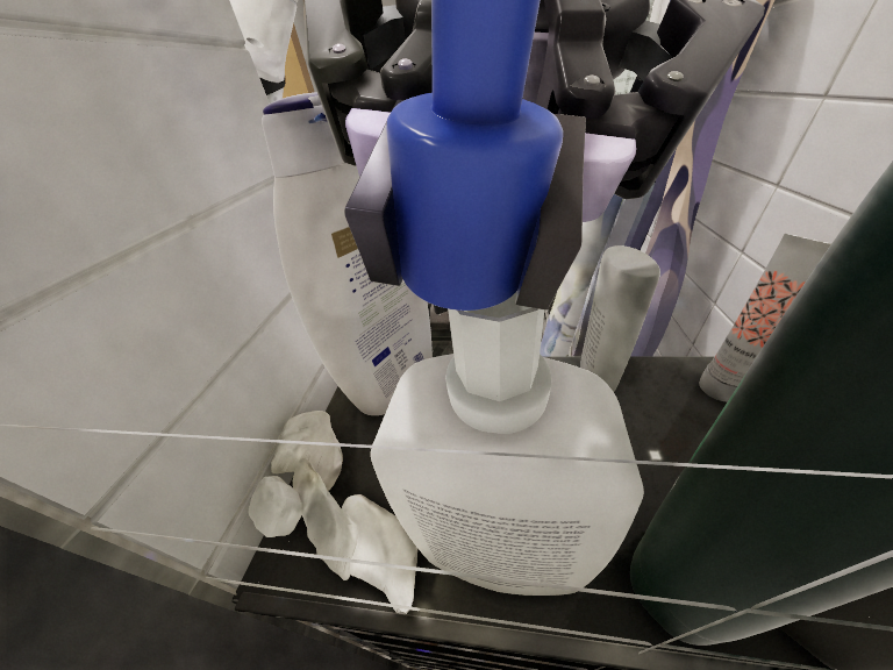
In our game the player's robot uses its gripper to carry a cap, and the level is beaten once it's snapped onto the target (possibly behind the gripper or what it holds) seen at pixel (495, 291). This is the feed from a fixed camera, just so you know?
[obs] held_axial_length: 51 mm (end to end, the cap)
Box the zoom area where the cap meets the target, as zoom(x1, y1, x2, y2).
zoom(190, 0, 680, 490)
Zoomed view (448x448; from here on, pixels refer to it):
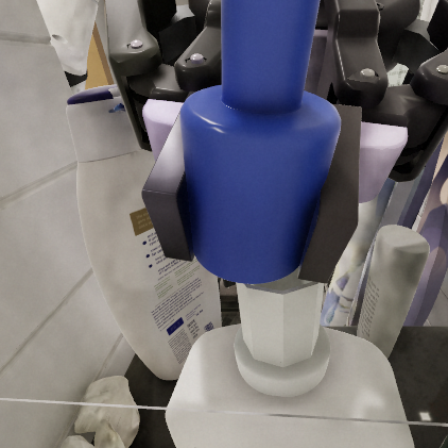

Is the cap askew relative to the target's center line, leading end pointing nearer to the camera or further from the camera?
further

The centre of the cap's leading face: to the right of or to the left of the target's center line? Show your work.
Leading end at (248, 243), target at (279, 266)
Gap along the axis ≈ 7.2 mm
Pushed straight on, it lands at (250, 266)
Its miss has a component of 28.6 px to the left
Scale that way ≈ 3.59 px/mm
Offset = 28.6 / 3.59 = 8.0 mm
Final answer: left

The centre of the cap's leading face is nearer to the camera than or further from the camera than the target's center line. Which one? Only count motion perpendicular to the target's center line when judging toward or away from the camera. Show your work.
Leading end at (248, 243), target at (279, 266)
Gap along the axis ≈ 7.2 mm
Pushed straight on, it lands at (250, 266)
Its miss has a component of 2.3 px further from the camera
Scale that way ≈ 1.9 px/mm
Offset = 2.3 / 1.9 = 1.2 mm
Final answer: further

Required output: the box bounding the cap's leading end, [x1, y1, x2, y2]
[192, 210, 304, 285]

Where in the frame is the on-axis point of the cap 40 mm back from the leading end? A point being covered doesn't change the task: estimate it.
(267, 36)

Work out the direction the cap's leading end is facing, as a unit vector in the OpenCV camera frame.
[-0.03, 0.63, 0.78]

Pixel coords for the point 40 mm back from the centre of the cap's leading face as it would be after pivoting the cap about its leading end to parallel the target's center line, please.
(231, 36)
